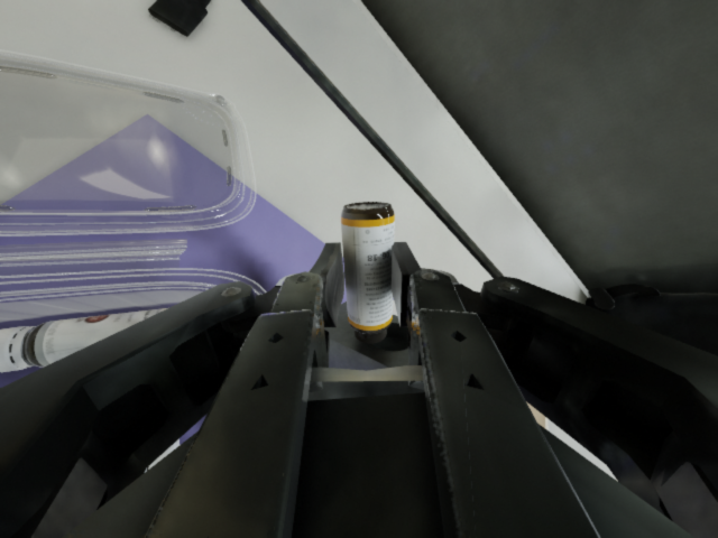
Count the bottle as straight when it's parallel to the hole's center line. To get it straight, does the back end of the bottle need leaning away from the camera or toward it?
Away from the camera
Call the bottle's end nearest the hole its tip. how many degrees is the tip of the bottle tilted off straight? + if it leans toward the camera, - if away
-5°
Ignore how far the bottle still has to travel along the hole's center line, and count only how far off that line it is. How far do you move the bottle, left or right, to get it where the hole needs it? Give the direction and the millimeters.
11.9 mm right
